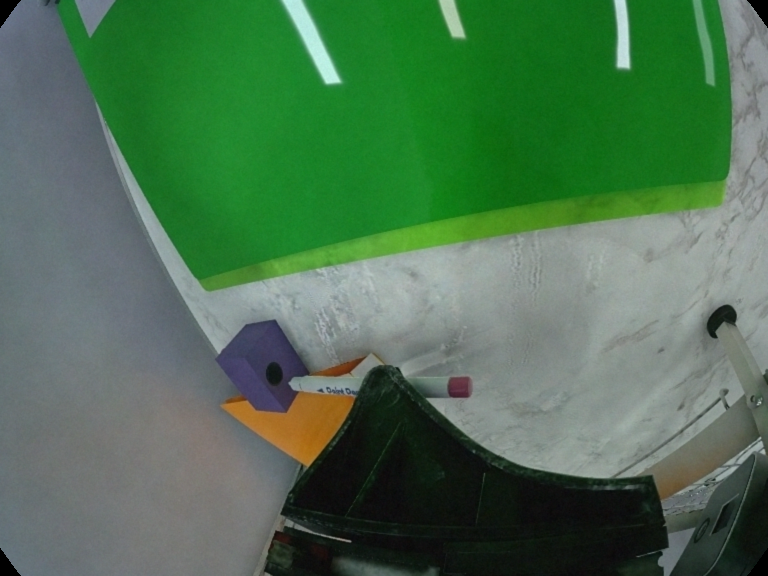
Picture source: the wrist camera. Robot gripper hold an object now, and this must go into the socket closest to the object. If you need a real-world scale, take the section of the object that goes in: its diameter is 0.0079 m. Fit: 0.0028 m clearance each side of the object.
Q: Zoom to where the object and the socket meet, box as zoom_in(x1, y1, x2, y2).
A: zoom_in(220, 300, 350, 430)
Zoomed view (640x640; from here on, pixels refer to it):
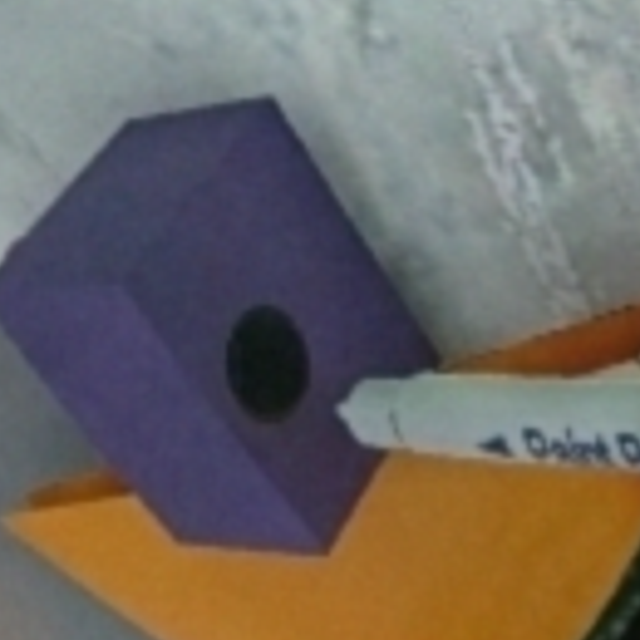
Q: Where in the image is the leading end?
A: [341, 409]
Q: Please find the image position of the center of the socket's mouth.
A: [268, 364]
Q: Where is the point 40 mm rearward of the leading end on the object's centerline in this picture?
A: [596, 426]
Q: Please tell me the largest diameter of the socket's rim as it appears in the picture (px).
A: 102 px
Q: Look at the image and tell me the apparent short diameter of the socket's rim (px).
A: 72 px
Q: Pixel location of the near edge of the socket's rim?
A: [231, 364]
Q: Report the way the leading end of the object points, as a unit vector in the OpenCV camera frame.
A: [-0.85, 0.14, 0.51]
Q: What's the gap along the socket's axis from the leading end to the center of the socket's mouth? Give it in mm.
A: 19 mm
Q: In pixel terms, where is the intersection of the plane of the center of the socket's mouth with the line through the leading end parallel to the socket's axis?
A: [235, 409]
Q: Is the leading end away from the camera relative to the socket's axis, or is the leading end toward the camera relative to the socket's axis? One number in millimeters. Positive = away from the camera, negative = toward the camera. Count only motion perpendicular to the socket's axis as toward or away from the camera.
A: -6
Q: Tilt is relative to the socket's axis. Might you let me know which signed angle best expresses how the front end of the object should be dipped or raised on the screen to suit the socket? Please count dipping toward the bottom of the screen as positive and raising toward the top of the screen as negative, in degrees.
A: +3°
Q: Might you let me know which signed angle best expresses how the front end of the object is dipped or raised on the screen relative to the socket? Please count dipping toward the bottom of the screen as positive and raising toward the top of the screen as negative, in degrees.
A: -3°
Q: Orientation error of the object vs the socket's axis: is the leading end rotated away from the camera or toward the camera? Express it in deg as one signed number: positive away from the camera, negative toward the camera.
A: +6
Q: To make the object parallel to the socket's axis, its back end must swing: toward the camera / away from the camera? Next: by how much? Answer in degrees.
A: Away, 6°
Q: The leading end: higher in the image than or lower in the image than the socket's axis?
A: Lower
